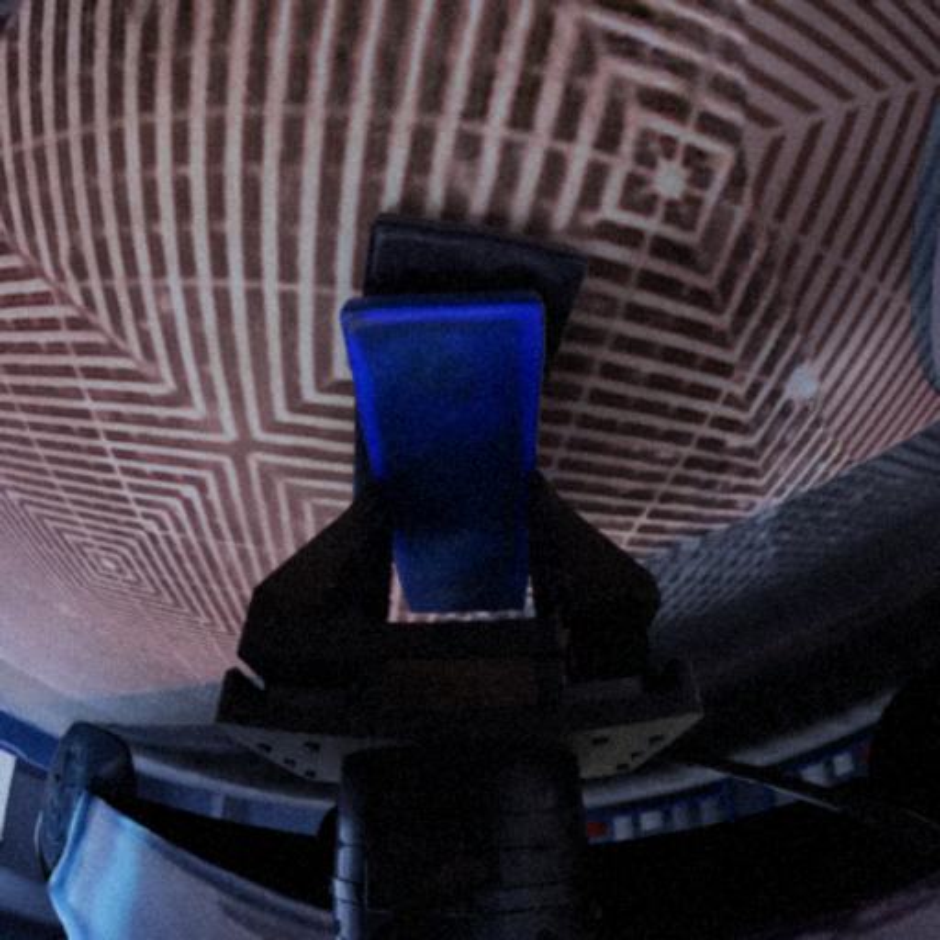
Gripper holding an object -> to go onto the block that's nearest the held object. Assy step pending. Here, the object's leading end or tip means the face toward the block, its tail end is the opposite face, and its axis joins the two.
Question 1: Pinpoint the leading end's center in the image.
(456, 481)
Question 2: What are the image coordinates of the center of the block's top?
(442, 429)
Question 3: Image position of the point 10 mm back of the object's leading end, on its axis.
(456, 500)
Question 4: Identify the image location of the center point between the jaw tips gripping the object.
(456, 479)
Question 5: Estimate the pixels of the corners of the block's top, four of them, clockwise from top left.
(368, 223), (591, 263), (485, 548), (352, 533)
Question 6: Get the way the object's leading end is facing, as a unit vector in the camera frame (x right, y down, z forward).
[-0.02, -0.65, 0.76]
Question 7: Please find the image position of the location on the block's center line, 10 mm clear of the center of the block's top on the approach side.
(441, 447)
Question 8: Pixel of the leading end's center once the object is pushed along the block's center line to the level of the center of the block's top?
(456, 456)
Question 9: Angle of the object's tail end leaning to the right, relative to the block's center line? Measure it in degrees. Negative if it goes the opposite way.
0
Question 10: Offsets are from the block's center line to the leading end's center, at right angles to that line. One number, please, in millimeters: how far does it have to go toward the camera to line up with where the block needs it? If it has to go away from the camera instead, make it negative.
+13.9 mm
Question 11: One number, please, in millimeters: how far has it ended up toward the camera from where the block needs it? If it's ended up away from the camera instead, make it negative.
-13.9 mm
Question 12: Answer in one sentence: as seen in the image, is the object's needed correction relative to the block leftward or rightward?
Its needed correction is leftward.
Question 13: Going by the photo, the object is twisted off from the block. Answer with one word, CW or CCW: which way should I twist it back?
CW
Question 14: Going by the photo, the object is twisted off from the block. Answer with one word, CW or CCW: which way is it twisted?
CCW
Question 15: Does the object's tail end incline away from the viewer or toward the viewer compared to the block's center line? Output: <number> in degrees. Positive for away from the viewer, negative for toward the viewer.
-5
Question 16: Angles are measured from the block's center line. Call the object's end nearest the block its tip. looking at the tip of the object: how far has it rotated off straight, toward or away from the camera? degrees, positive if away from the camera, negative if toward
+5°
